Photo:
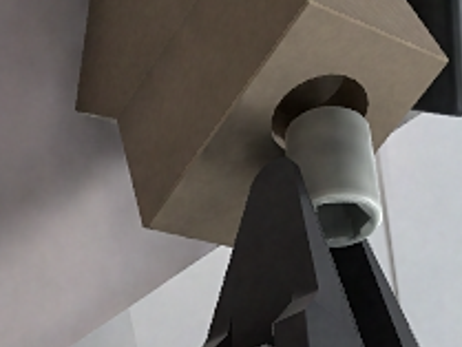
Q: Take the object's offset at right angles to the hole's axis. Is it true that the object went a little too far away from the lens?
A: Yes

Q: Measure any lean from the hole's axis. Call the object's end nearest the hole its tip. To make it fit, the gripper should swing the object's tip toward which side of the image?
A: Left

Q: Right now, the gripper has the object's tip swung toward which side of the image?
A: Right

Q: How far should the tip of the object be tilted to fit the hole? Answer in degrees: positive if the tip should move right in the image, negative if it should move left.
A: -16°
